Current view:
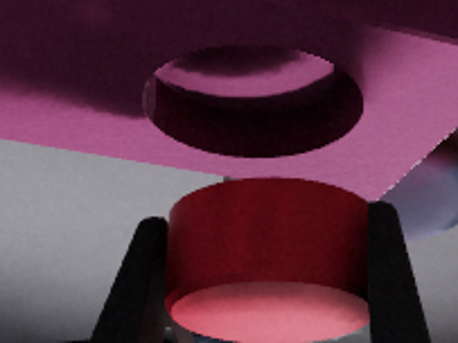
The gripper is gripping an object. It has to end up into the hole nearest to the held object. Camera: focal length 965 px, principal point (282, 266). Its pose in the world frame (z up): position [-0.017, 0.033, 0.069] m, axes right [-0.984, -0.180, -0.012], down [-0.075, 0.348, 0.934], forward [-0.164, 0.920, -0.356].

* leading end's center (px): (272, 222)
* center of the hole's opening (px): (253, 107)
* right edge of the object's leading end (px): (376, 224)
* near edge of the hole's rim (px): (253, 44)
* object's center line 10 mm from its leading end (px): (272, 288)
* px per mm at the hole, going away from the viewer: 3.5
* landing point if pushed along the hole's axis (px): (274, 125)
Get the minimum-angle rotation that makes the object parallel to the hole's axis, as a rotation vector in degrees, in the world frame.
[0, 1, 0]
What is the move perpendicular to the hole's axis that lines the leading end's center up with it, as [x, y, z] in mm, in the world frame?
[3.9, -4.6, 0.0]
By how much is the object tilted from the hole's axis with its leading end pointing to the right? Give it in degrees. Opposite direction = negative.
-1
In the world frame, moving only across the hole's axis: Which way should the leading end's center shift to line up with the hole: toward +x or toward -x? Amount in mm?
+x, 3.9 mm
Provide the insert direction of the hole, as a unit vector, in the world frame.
[0.00, 0.00, -1.00]
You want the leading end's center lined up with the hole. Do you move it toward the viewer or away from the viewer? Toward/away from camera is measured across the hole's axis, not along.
toward
